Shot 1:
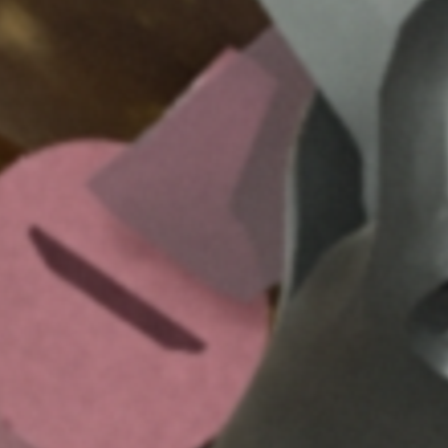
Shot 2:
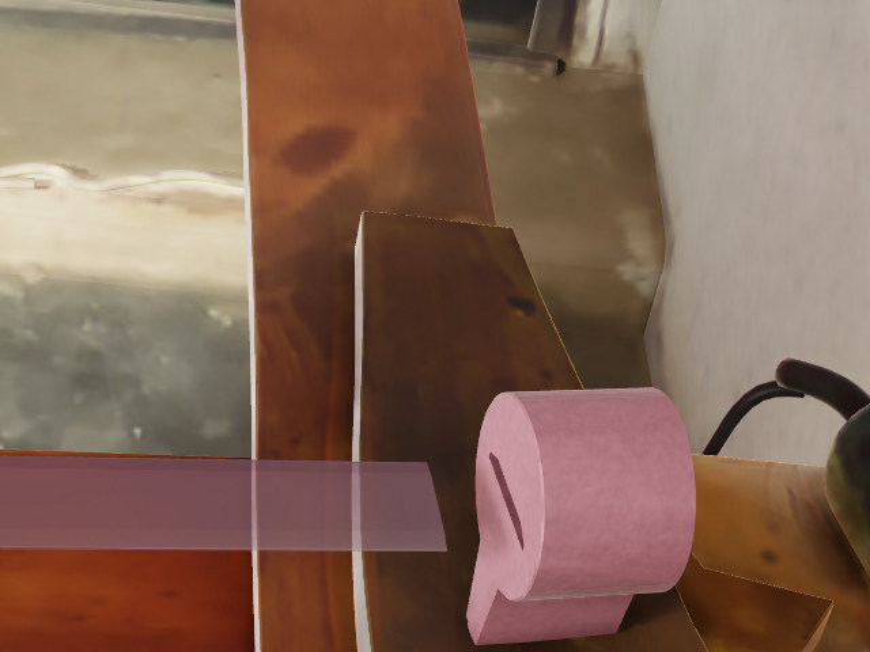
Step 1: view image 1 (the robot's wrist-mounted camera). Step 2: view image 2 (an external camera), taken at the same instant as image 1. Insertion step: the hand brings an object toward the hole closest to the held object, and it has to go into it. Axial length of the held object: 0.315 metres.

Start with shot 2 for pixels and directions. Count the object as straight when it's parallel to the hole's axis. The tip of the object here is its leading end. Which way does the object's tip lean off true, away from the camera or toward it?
Toward

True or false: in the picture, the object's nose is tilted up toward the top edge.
False

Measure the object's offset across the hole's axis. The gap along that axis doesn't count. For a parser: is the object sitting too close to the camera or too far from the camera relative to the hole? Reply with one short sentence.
It is too far from the camera.

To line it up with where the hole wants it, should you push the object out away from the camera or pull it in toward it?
Pull in

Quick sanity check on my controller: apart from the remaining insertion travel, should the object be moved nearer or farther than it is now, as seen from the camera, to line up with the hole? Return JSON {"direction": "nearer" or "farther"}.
{"direction": "nearer"}

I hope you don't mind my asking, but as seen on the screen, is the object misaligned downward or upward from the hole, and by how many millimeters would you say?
Downward, 1.4 mm

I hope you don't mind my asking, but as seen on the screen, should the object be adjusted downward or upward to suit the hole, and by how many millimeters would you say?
Upward, 1.4 mm
